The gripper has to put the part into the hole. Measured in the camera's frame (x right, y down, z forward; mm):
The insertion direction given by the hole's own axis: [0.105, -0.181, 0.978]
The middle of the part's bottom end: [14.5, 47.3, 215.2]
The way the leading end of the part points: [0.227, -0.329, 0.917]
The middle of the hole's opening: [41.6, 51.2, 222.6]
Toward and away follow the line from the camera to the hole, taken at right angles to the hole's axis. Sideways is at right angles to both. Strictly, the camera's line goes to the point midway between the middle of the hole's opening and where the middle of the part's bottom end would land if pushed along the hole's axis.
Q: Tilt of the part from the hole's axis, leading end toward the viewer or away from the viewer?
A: toward
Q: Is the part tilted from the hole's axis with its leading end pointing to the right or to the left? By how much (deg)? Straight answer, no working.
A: 8° right
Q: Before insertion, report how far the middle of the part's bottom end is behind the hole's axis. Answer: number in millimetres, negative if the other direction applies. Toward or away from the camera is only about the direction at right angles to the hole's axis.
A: -7.1
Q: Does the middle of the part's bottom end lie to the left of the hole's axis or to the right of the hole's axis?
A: left
